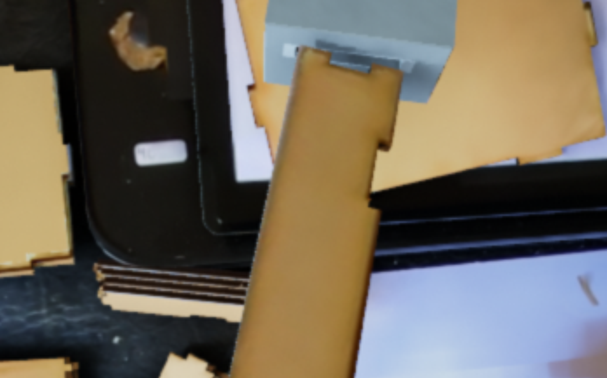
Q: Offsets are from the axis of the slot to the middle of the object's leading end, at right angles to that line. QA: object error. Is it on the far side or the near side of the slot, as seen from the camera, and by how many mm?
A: Near side, 3.4 mm
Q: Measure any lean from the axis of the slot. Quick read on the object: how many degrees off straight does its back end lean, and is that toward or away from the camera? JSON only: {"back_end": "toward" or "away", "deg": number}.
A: {"back_end": "away", "deg": 2}
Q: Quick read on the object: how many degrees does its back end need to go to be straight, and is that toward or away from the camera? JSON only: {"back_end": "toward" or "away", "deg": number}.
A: {"back_end": "toward", "deg": 2}
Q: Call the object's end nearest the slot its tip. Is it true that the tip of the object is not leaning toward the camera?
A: No
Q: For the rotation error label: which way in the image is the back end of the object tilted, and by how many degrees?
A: Left, 3°
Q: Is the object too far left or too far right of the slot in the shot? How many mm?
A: Right, 0.7 mm
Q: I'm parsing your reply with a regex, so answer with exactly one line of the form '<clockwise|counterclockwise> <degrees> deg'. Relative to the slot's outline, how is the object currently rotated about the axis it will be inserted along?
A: clockwise 6 deg
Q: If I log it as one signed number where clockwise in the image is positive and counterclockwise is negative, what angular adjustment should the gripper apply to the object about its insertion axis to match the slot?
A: -6°
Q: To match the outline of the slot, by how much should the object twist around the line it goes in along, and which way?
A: Anticlockwise, 6°.
